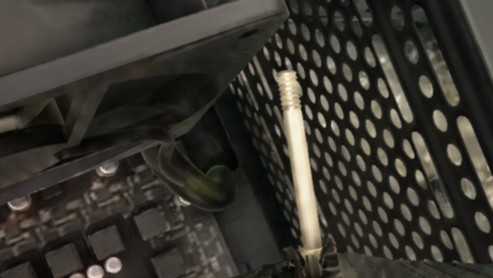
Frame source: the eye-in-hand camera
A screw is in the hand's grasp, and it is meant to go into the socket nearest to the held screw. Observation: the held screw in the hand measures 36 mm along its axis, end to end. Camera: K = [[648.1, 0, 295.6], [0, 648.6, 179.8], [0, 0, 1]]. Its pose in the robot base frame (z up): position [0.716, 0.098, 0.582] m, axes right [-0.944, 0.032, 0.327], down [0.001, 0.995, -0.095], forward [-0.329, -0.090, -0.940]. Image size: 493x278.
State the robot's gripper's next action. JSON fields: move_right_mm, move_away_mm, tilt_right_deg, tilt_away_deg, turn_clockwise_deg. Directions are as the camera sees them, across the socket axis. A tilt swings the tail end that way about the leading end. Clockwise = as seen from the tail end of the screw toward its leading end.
{"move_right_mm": -3.2, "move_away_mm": 1.5, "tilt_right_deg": 14, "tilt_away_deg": 1, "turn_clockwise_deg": 0}
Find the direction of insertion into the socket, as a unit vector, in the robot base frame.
[0.39, -0.92, 0.00]
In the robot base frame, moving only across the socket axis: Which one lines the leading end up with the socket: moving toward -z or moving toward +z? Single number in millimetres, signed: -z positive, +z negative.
3
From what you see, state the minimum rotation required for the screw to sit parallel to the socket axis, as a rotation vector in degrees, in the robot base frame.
[4, 2, 14]
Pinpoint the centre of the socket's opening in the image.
(249, 33)
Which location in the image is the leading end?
(285, 71)
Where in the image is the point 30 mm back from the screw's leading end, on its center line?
(313, 248)
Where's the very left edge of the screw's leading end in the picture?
(275, 72)
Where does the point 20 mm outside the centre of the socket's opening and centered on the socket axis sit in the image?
(295, 142)
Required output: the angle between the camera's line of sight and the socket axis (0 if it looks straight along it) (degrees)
79°
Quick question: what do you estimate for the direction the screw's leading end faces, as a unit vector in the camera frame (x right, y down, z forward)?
[-0.15, -0.99, -0.03]
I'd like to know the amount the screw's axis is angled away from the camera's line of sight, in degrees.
82°
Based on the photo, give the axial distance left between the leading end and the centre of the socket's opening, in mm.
8 mm
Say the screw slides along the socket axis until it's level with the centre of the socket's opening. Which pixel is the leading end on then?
(265, 24)
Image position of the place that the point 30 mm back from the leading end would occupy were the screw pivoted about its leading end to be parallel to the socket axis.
(355, 235)
